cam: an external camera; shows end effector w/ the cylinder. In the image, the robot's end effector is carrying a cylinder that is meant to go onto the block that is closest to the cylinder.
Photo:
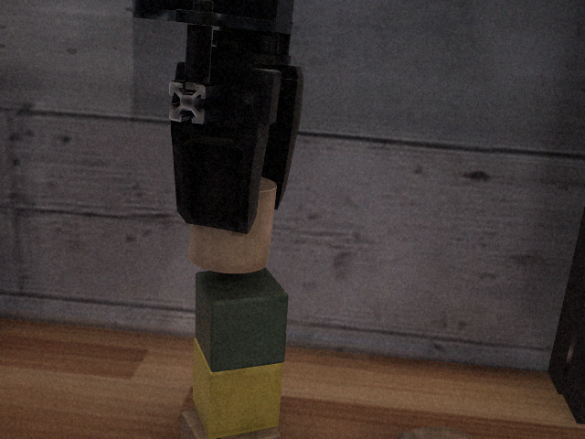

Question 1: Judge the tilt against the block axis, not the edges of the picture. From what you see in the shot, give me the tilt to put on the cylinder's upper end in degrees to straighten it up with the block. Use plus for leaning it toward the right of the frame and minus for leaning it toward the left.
-3°
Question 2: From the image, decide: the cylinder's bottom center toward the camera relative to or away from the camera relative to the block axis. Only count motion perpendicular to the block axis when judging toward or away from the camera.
toward
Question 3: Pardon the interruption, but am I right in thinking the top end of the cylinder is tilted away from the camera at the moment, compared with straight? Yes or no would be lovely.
Yes
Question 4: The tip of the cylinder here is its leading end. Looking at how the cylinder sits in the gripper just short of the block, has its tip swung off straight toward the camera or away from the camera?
Its tip has swung 3° toward the camera.
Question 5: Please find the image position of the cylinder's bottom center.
x=228, y=259
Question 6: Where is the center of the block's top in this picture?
x=240, y=281
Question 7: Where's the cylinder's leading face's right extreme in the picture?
x=268, y=262
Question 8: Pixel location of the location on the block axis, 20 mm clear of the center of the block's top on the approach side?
x=243, y=230
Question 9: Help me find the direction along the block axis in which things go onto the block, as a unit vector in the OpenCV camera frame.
[-0.07, 0.94, 0.33]
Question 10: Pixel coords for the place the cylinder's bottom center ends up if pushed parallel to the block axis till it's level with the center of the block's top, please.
x=227, y=284
